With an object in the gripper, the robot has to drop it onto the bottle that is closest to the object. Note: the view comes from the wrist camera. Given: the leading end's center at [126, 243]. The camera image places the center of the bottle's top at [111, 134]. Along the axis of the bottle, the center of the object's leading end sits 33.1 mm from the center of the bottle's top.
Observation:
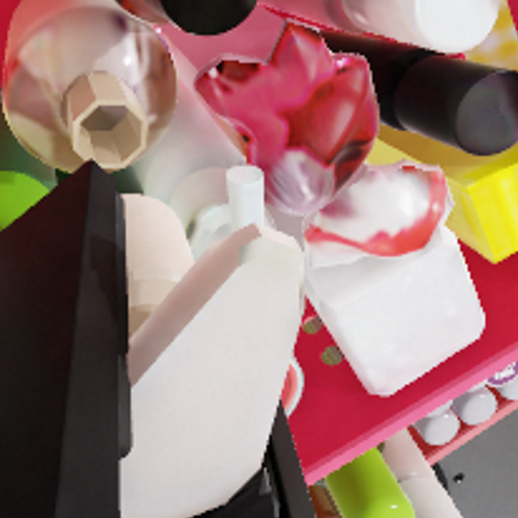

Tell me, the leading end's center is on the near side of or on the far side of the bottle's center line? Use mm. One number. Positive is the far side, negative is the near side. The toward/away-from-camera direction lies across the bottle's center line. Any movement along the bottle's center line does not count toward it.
+9.2
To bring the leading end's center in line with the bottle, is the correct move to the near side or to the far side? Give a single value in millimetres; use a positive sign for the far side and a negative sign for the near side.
-9.2
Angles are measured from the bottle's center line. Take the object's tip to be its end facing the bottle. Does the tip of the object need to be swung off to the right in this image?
No.
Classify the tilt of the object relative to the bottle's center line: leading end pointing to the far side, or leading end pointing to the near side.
near side
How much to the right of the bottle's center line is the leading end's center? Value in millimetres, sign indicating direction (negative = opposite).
-4.2
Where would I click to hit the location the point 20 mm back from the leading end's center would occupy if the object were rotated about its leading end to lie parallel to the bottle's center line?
[145, 309]
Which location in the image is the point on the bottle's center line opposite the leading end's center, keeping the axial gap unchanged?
[134, 199]
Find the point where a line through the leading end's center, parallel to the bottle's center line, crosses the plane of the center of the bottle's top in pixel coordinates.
[105, 170]
